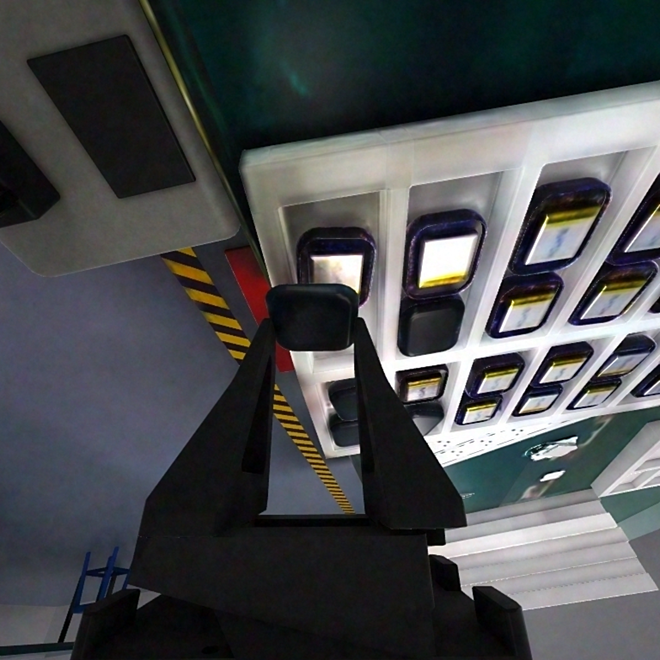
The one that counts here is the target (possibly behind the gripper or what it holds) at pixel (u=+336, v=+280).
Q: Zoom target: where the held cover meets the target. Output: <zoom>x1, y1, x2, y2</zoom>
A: <zoom>240, 250, 410, 420</zoom>
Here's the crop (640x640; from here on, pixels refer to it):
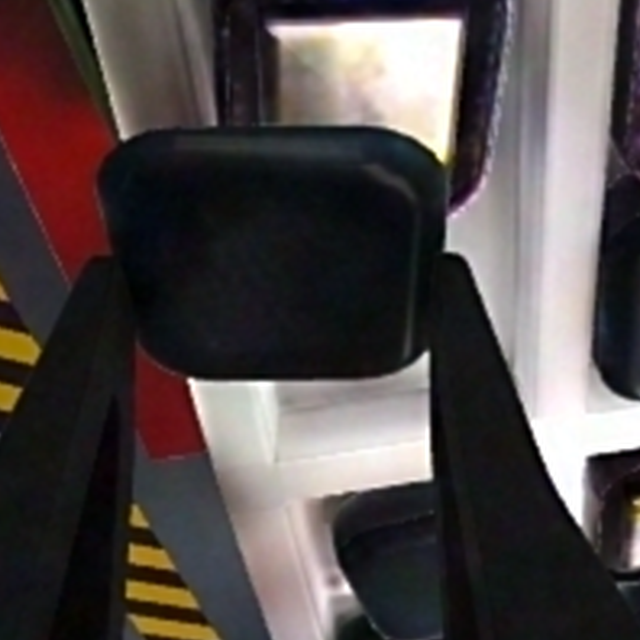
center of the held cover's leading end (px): (279, 262)
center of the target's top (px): (362, 113)
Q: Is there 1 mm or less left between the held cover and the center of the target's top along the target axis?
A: no
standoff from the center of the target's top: 26 mm
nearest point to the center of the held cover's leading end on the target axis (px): (389, 247)
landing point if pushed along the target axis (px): (264, 126)
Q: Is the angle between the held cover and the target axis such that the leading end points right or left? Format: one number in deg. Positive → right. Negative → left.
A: +7
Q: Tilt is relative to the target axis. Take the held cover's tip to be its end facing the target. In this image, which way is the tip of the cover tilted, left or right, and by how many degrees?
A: Right, 7 degrees
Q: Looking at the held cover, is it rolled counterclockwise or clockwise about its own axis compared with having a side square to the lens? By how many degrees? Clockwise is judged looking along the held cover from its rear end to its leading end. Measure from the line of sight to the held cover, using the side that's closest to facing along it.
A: counterclockwise, 4°
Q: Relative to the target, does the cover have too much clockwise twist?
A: No.
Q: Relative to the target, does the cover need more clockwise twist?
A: Yes.
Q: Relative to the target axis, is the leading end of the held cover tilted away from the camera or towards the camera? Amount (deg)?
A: towards, 7°
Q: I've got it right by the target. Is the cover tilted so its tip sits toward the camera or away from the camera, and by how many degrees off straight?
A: Tip toward the camera, 7°
